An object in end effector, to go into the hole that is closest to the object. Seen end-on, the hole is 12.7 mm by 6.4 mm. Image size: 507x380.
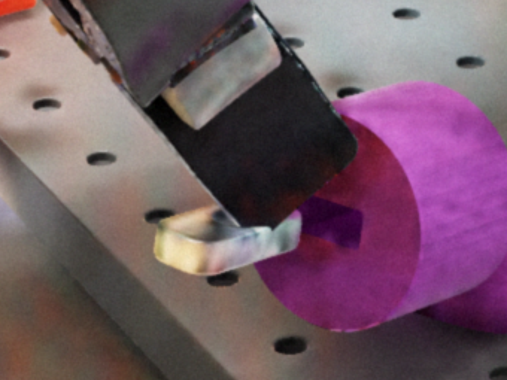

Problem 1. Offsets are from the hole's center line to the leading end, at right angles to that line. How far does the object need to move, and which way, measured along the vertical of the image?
3 mm toward the bottom
